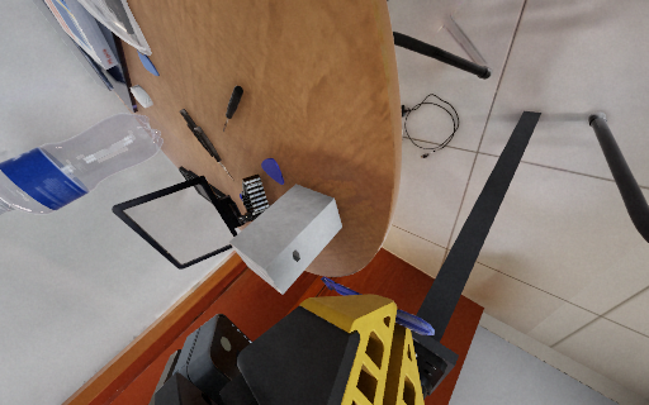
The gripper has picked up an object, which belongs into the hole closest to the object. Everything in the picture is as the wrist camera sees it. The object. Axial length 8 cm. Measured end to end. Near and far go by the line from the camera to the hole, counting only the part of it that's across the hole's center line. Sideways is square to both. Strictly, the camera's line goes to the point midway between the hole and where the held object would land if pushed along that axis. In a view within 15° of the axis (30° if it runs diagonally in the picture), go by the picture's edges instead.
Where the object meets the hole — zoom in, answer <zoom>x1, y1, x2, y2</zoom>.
<zoom>260, 240, 390, 370</zoom>
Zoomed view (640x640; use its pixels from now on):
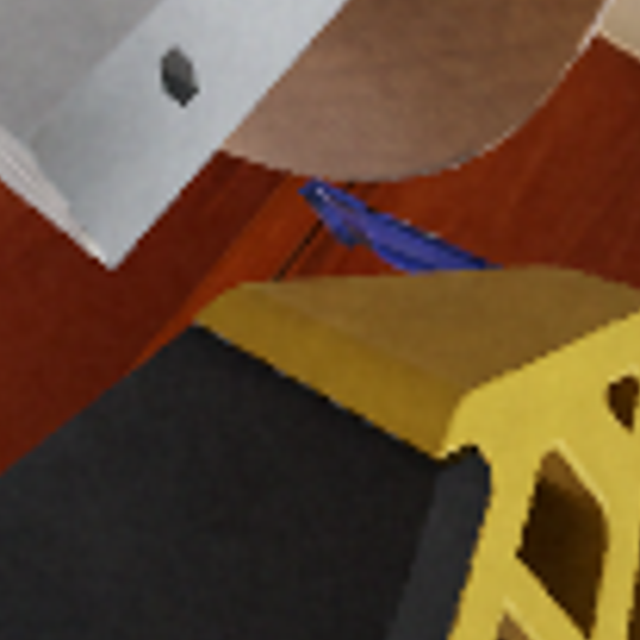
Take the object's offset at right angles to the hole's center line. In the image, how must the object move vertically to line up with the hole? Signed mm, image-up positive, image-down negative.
+4 mm
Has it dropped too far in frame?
Yes
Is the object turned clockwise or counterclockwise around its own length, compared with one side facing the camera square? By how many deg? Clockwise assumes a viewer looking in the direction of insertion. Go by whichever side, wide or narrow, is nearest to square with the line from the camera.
Unclear from this view: somewhere between 52 degrees clockwise and 18 degrees clockwise. I'd look again from closer, or from another side.
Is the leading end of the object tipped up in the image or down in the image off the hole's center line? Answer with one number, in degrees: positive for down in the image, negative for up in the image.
5
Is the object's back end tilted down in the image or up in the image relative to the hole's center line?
Up
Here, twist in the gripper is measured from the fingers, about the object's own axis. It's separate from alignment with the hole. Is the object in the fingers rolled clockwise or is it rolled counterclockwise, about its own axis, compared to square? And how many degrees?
Unclear from this view: somewhere between 15 degrees clockwise and 19 degrees counterclockwise. I'd look again from closer, or from another side.
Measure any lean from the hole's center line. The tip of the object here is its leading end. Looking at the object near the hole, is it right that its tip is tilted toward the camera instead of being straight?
No
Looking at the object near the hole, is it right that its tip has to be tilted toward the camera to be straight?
Yes
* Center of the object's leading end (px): (327,211)
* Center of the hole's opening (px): (178,77)
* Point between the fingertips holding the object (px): (630,327)
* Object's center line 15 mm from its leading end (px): (388,240)
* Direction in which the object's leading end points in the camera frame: [-0.52, 0.03, 0.85]
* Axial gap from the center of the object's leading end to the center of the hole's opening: 34 mm
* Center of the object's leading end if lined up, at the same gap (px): (342,181)
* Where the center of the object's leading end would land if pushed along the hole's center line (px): (164,102)
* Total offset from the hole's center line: 4 mm
